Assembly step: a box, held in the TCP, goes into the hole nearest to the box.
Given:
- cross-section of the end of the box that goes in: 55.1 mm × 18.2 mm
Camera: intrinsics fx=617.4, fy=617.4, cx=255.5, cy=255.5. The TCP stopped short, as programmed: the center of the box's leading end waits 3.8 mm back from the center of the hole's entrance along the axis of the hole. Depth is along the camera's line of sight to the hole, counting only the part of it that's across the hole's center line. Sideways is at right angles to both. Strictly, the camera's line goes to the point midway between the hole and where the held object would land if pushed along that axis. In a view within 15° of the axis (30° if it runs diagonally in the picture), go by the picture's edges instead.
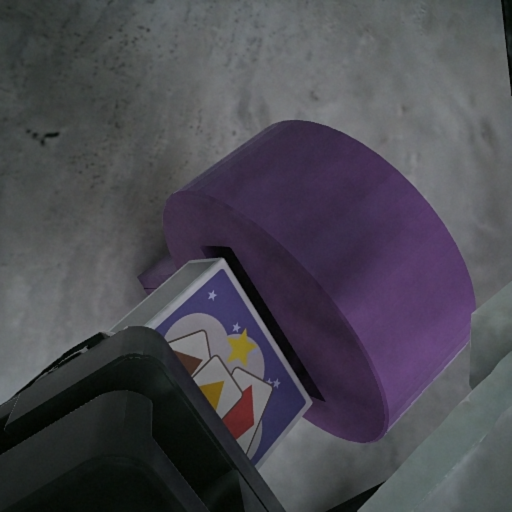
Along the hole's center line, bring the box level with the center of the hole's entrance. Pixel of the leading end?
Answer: (262, 323)
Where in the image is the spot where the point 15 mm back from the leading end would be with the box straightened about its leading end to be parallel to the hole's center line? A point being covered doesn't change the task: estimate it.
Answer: (216, 363)
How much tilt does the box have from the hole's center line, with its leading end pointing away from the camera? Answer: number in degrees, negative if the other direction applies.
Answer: 8
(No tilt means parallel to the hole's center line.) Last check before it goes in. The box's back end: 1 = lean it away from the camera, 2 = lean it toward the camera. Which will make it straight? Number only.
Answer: 1
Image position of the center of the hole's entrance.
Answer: (262, 323)
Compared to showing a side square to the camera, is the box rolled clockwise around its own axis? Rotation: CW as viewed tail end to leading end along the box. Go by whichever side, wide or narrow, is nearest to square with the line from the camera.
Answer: Yes
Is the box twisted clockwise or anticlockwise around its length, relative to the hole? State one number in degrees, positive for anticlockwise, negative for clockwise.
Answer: -1
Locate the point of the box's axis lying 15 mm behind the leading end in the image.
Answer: (220, 364)
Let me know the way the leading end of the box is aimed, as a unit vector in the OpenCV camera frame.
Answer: [0.63, -0.58, 0.52]
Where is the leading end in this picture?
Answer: (253, 331)
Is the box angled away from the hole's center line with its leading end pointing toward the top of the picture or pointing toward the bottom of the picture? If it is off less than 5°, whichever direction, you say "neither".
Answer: neither
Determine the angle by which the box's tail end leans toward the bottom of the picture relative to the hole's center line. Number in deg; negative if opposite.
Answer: 4
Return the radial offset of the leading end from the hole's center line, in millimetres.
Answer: 0.3
